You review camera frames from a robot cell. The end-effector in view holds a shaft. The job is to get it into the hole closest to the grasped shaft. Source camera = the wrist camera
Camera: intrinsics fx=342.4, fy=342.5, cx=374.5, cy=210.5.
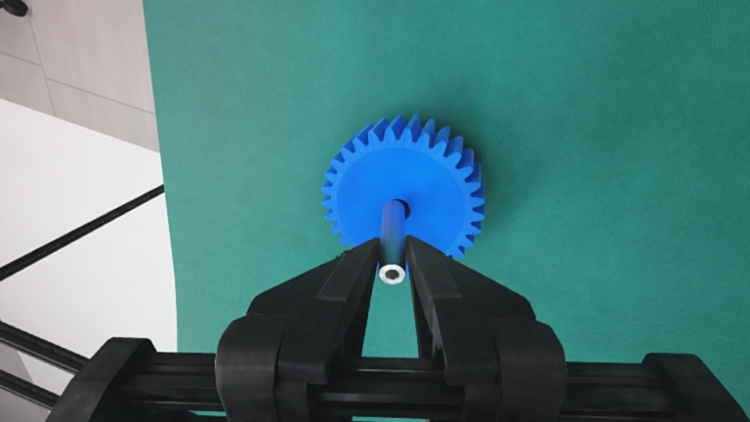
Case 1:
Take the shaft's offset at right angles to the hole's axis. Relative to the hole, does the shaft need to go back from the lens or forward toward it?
Back from the lens, 4.8 mm.

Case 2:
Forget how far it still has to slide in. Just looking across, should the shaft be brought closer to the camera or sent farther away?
farther away
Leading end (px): (393,209)
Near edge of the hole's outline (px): (402,200)
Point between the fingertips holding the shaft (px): (392,246)
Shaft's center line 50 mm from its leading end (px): (392,269)

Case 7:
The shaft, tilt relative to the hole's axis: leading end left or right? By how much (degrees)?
Left, 11 degrees

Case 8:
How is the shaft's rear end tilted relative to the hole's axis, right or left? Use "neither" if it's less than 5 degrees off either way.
Right
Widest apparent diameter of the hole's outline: 23 px
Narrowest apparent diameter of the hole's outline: 20 px
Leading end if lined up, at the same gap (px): (395,217)
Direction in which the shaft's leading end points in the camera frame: [0.06, -0.53, 0.84]
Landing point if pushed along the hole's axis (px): (397,201)
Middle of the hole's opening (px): (398,210)
